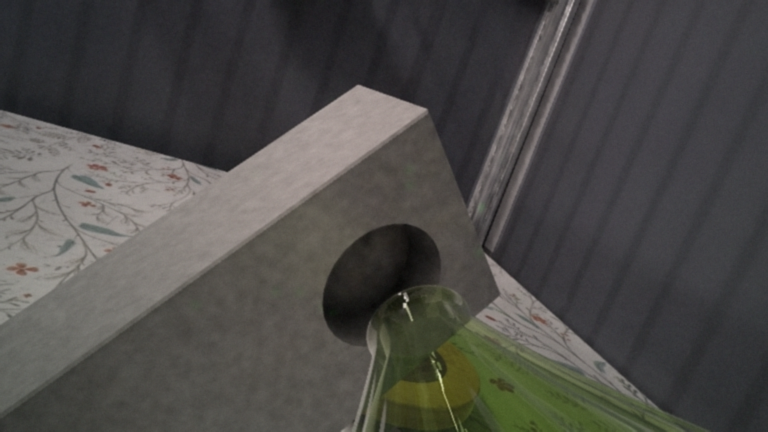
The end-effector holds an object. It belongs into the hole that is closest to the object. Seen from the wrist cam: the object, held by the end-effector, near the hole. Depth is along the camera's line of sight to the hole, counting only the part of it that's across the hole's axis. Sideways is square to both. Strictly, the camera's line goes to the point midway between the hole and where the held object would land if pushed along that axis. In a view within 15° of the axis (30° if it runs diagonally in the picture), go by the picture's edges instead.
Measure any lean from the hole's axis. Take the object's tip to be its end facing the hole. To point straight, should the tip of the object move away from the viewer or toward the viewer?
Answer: toward
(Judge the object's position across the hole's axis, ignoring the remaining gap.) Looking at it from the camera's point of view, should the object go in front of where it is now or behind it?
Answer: front
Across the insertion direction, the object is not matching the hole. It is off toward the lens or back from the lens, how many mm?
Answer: Back from the lens, 7 mm.
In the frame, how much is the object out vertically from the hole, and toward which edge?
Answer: 2 mm, toward the bottom edge
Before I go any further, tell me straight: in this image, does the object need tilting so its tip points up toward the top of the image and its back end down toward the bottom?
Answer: No
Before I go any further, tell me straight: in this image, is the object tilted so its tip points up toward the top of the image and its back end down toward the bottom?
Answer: Yes
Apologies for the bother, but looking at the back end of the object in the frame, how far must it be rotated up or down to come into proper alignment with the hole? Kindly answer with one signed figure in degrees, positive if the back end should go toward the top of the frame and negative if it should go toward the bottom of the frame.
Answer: +17.4°
